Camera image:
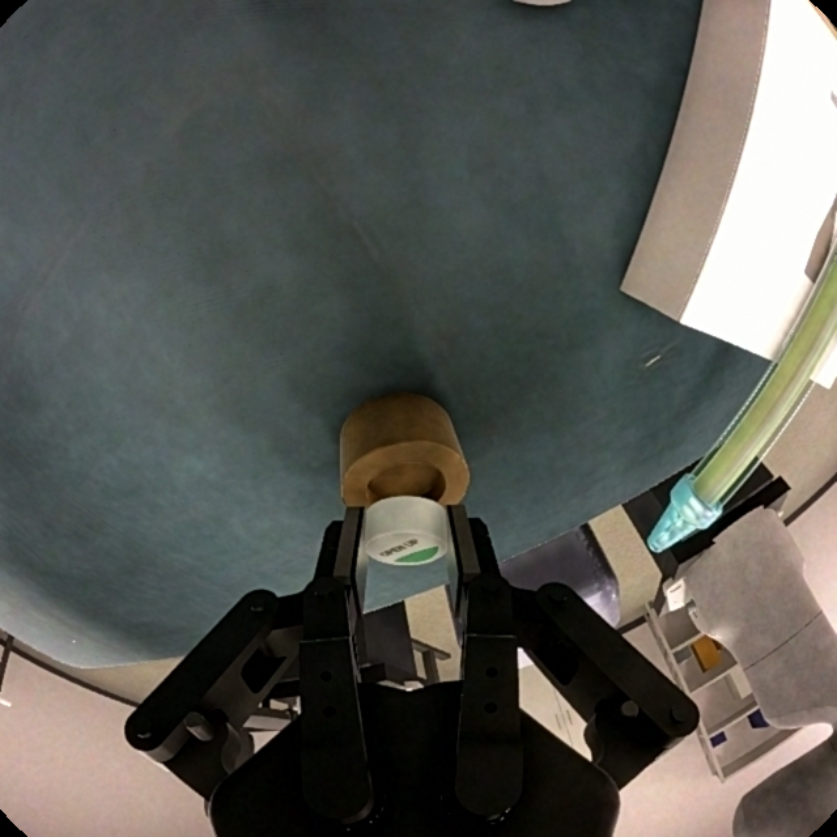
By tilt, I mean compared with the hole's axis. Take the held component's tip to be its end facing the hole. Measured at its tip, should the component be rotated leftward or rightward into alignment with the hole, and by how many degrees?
Leftward, 9°

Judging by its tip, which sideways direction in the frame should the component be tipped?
Left

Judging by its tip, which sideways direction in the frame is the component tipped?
Right

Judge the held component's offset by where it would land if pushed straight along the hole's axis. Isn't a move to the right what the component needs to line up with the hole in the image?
Yes

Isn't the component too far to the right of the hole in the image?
No

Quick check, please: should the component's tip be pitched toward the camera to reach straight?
No

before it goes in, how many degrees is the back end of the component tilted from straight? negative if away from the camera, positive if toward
-8°

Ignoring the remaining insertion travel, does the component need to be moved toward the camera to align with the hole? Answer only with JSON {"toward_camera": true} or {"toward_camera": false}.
{"toward_camera": true}

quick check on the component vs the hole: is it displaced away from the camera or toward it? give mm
away from the camera, 1 mm

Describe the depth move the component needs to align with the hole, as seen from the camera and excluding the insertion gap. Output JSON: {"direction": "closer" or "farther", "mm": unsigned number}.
{"direction": "closer", "mm": 1}
